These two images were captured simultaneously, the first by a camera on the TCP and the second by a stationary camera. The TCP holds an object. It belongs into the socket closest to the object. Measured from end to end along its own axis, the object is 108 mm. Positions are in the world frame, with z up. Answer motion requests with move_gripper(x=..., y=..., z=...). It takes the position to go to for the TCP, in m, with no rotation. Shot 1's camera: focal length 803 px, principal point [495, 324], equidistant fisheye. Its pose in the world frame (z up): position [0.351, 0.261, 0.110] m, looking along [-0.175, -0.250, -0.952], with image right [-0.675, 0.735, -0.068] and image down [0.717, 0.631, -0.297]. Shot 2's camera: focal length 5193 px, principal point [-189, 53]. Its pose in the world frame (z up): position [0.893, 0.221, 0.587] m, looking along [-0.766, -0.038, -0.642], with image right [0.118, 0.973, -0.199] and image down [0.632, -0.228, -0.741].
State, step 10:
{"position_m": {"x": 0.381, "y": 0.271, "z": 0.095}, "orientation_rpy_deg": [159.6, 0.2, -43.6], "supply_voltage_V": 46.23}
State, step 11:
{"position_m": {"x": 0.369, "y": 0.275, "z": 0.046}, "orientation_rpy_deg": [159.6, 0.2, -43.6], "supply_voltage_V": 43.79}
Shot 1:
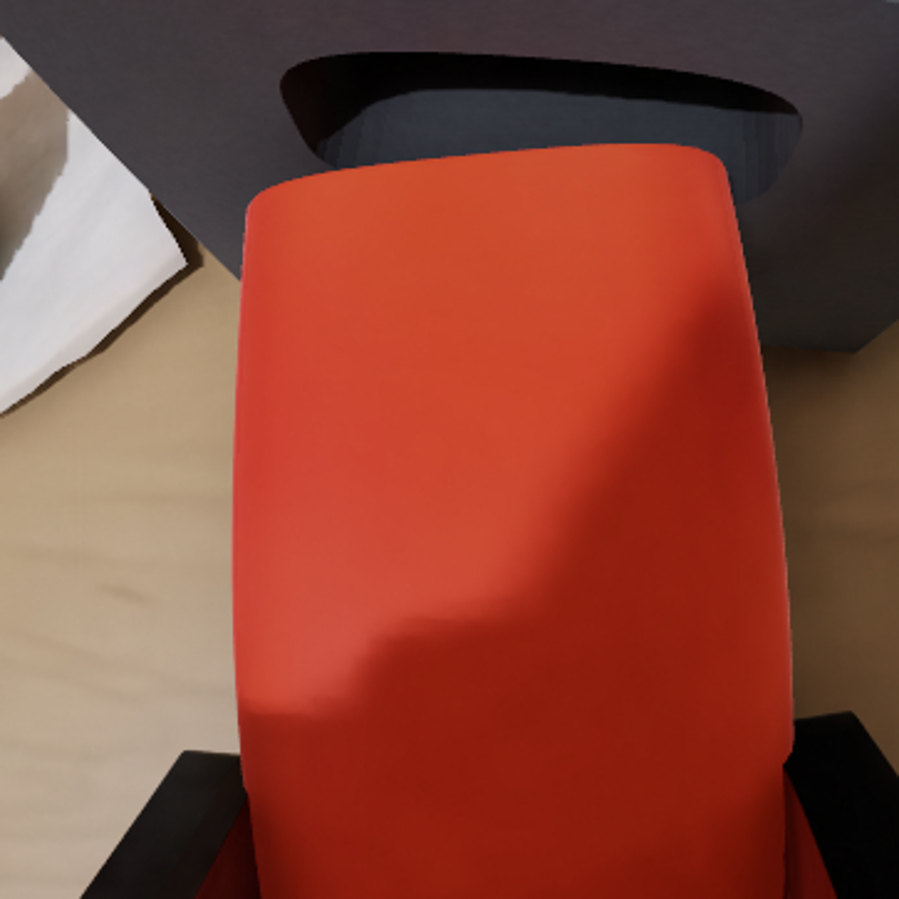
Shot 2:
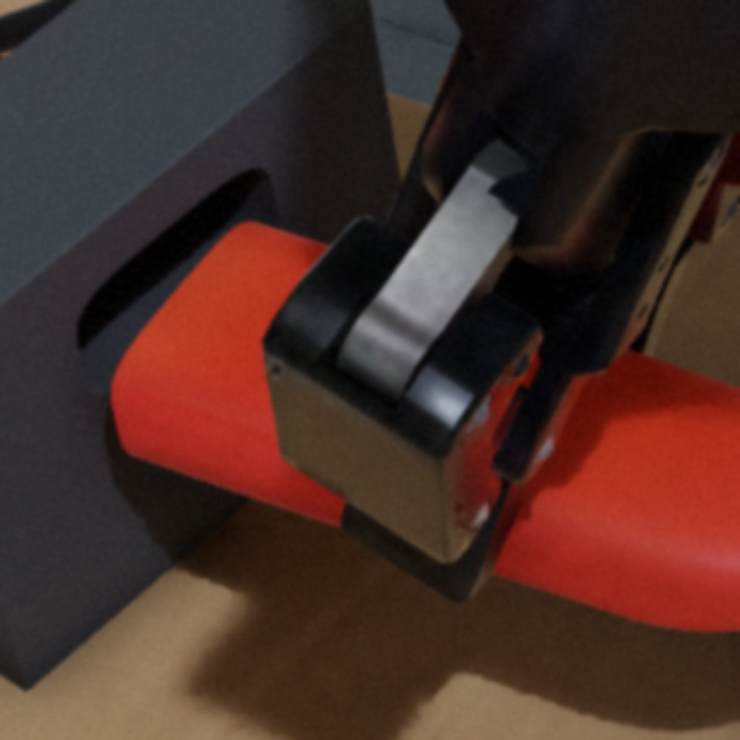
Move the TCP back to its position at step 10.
move_gripper(x=0.381, y=0.271, z=0.095)

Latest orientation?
[159.6, 0.2, -43.6]
